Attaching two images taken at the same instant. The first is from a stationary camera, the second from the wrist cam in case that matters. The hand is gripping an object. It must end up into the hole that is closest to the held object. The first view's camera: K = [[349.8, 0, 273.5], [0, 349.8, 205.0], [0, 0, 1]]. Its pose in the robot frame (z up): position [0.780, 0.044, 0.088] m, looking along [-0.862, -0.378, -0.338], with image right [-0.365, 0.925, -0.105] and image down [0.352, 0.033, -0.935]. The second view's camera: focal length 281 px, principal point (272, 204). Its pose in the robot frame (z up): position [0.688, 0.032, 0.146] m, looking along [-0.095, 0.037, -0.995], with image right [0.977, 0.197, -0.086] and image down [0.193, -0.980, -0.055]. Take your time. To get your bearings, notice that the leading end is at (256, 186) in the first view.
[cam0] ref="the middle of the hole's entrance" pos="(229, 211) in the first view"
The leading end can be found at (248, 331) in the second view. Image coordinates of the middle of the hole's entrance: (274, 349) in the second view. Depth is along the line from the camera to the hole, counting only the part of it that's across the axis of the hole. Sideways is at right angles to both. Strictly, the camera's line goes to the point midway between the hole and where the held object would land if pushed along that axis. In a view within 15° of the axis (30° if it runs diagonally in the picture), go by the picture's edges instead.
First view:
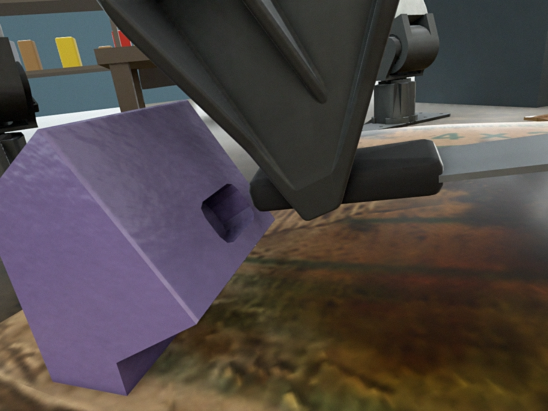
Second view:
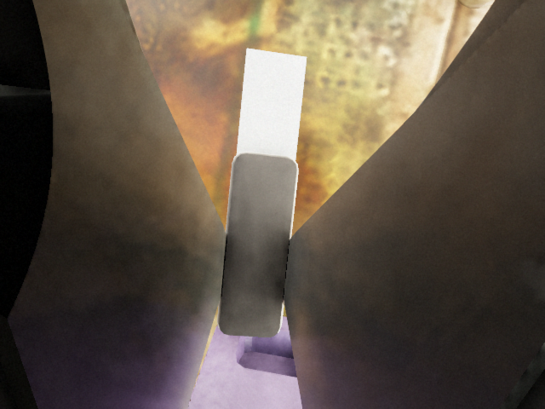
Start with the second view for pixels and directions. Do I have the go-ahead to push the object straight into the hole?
No. Tilt the object's tail end 25.3° closer to the camera, pivoting on its leading end. Twist it 9.8° clockwise, as seen from its tail end. Move the object 9.0 mm right. Then slide it straight in.
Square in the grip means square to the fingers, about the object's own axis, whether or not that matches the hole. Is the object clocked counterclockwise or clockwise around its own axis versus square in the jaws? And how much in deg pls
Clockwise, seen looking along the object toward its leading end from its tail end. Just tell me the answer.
counterclockwise, 1.1°
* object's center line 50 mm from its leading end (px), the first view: (417, 167)
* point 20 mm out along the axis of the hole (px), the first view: (276, 180)
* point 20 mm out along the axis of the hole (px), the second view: (280, 307)
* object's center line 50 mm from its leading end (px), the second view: (264, 174)
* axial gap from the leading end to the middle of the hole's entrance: 8.4 mm
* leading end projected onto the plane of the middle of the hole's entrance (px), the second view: (247, 348)
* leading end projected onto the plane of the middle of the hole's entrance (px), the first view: (238, 198)
